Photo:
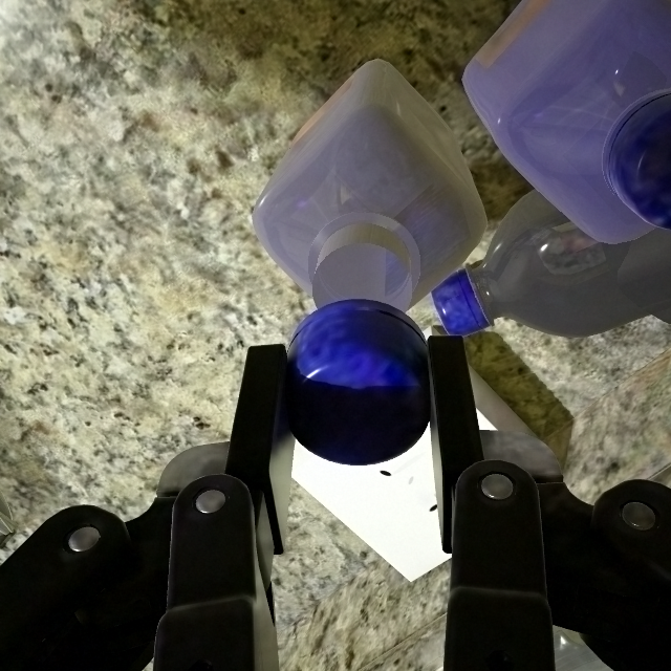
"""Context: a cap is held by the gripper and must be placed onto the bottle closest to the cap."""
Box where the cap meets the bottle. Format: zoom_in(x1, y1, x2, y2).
zoom_in(200, 190, 470, 460)
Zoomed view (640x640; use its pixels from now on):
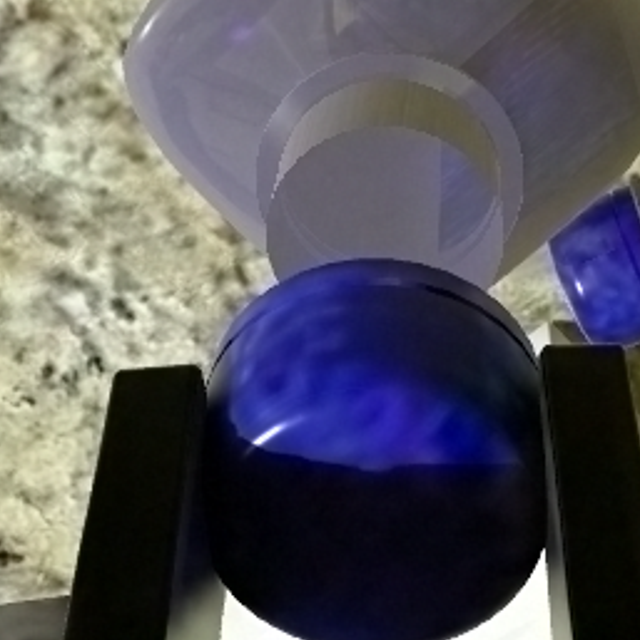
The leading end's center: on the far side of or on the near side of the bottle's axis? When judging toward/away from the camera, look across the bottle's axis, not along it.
far side
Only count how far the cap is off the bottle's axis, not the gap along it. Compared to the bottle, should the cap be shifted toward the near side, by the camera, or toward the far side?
Toward the near side, 1 mm.
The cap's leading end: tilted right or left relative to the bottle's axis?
left
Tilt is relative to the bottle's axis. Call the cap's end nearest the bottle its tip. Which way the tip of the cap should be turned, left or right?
It should be turned to the right.
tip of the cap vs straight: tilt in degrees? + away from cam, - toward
-7°
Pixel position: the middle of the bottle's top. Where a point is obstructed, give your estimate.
[384, 238]
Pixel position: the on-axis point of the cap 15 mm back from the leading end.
[373, 505]
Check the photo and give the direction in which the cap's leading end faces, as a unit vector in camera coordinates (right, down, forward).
[0.04, -0.56, 0.83]
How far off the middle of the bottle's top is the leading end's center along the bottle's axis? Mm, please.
35 mm
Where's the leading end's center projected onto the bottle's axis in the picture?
[373, 393]
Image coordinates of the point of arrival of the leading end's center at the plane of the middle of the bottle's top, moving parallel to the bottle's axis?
[385, 245]
